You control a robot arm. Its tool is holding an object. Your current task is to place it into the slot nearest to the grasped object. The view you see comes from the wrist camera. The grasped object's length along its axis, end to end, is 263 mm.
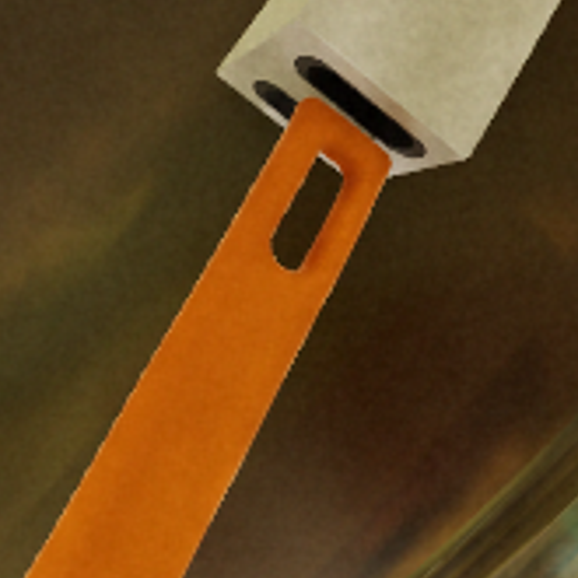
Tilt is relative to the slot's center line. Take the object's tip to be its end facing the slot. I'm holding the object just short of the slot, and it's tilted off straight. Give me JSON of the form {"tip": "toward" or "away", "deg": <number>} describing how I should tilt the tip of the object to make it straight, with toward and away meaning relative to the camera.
{"tip": "toward", "deg": 19}

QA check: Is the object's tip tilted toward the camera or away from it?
The tip is tilted 19° away from the camera.

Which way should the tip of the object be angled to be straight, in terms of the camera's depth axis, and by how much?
Toward the camera, 19°

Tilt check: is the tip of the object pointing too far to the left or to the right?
left

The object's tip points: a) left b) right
a

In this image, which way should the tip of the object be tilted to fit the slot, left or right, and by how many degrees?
Right, 5 degrees
